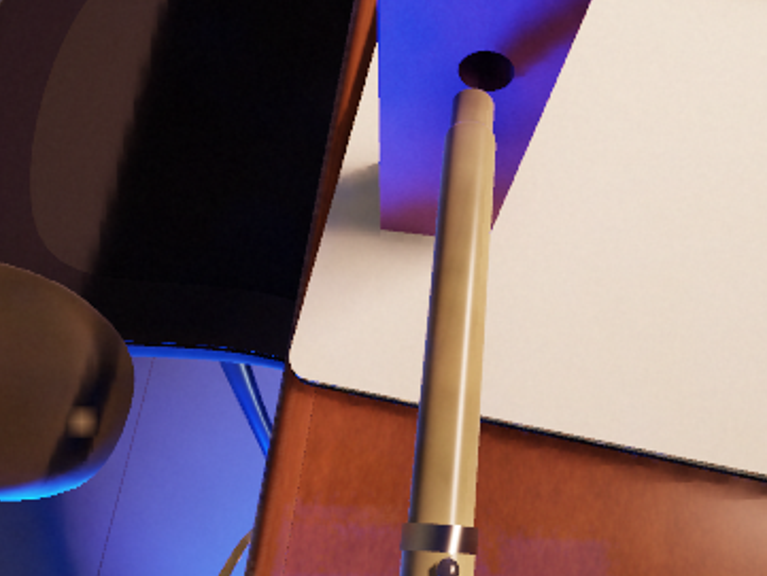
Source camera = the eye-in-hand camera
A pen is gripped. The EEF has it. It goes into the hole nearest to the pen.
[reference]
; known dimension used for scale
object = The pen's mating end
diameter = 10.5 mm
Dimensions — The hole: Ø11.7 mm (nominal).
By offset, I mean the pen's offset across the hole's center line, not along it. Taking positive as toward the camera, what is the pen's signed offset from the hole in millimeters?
-4.0 mm
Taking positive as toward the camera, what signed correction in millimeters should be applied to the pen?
+4.0 mm
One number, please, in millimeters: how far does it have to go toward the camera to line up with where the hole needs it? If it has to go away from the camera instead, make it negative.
+4.0 mm
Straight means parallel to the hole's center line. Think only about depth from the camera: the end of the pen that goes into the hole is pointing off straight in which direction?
Away from the camera
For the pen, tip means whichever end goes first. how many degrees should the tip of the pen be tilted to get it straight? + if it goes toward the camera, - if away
+7°
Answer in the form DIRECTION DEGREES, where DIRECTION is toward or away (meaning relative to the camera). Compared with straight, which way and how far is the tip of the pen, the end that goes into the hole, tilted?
away 7
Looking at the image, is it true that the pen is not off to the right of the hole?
Yes
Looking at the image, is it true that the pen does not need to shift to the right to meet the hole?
No
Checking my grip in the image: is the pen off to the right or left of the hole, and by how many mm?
Left, 2.4 mm
